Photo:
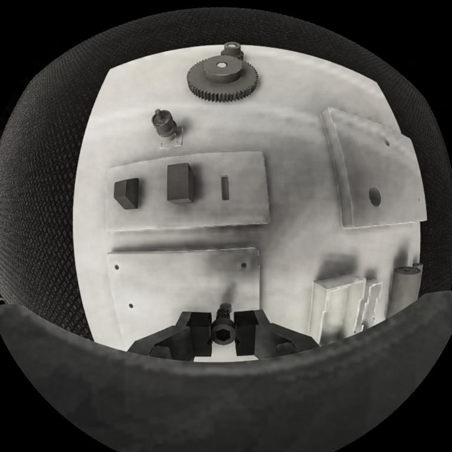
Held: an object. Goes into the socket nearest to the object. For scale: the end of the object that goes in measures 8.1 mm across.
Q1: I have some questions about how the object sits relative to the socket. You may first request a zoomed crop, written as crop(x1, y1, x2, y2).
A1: crop(170, 260, 270, 360)
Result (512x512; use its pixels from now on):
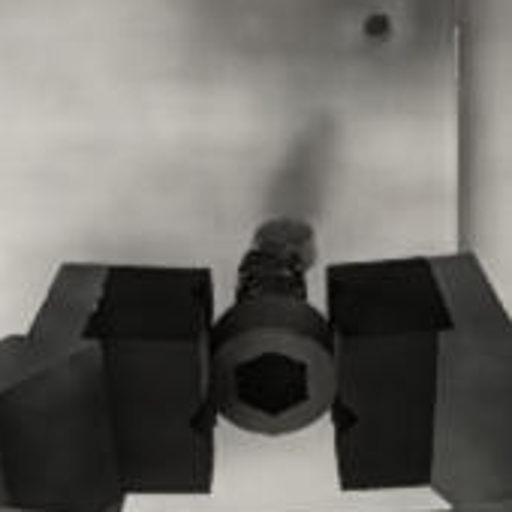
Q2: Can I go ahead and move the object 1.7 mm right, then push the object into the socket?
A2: No. Swing the object's tail end 4° away from the camera, pivoting on its leading end. Then make that move, and push it straight in.
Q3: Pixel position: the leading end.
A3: (271,270)
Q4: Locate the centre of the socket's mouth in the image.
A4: (284,249)
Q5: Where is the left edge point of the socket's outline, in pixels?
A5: (249,249)
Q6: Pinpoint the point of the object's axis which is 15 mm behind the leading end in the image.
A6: (271,323)
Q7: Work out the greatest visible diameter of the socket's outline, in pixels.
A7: 69 px
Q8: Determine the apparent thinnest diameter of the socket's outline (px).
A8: 59 px
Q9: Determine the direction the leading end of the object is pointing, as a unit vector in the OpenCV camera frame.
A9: [-0.02, 0.10, 1.00]
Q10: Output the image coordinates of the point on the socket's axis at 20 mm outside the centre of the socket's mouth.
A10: (286,325)
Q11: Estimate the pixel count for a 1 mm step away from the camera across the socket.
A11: 6.7
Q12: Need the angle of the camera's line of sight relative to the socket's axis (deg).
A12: 26°
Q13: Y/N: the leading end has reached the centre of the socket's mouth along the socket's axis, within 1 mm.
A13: no
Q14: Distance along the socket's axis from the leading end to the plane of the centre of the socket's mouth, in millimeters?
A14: 6.4 mm
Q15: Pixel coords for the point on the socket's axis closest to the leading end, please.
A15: (284,271)
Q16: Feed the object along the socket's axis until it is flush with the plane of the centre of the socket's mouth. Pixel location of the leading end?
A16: (271,248)
